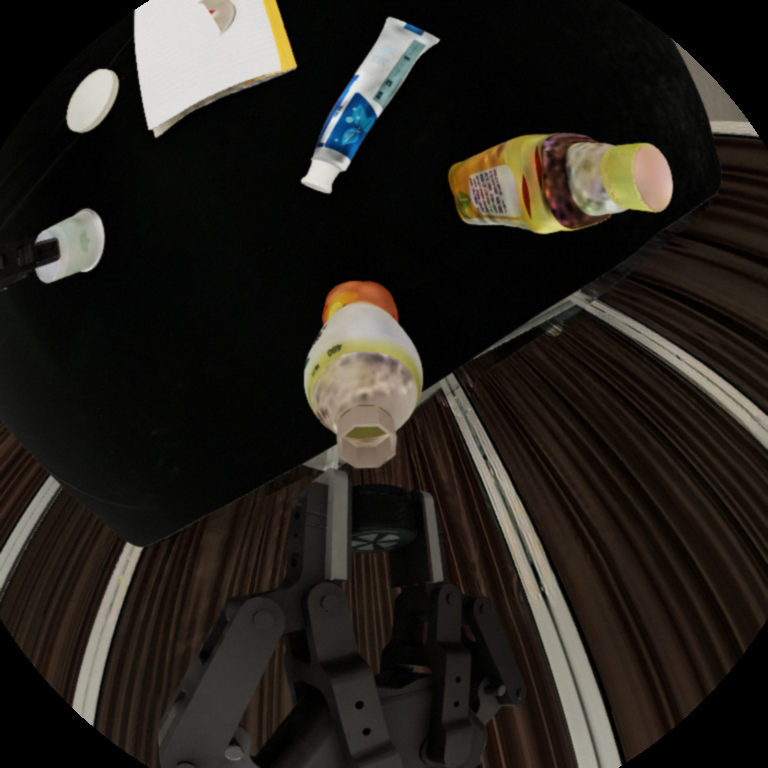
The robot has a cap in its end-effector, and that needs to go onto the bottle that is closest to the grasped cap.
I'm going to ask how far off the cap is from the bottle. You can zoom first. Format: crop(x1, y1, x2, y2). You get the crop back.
crop(290, 390, 460, 560)
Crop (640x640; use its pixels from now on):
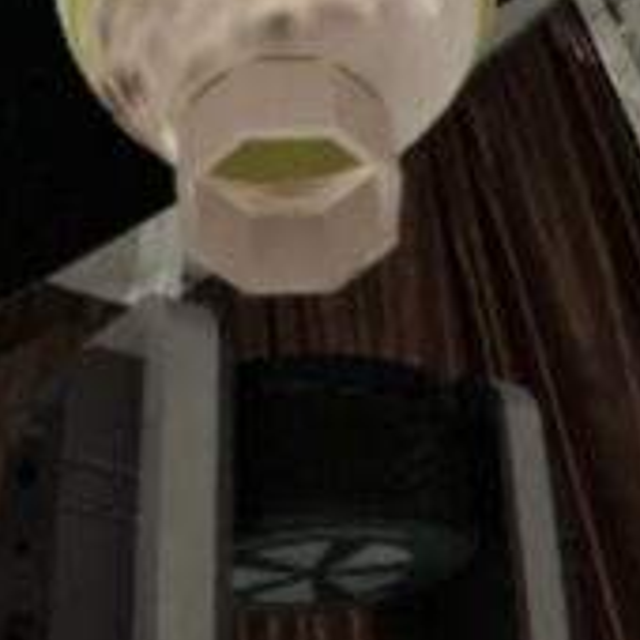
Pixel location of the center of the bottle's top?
(288, 216)
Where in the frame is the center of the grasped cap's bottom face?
(298, 426)
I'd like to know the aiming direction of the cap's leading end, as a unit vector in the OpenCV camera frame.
[-0.12, -0.68, 0.73]
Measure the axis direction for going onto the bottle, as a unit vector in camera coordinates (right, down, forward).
[-0.09, -0.50, 0.86]
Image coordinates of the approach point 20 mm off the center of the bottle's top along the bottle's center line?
(297, 352)
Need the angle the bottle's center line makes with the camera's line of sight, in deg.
42°
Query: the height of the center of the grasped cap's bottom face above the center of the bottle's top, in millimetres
20.9 mm
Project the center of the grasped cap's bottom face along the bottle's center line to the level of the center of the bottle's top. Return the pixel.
(289, 283)
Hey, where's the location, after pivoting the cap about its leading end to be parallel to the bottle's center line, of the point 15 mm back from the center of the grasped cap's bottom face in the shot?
(307, 549)
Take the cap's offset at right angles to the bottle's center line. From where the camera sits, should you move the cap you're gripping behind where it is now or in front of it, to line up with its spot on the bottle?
In front
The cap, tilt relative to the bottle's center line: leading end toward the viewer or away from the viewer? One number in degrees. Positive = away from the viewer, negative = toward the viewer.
-13
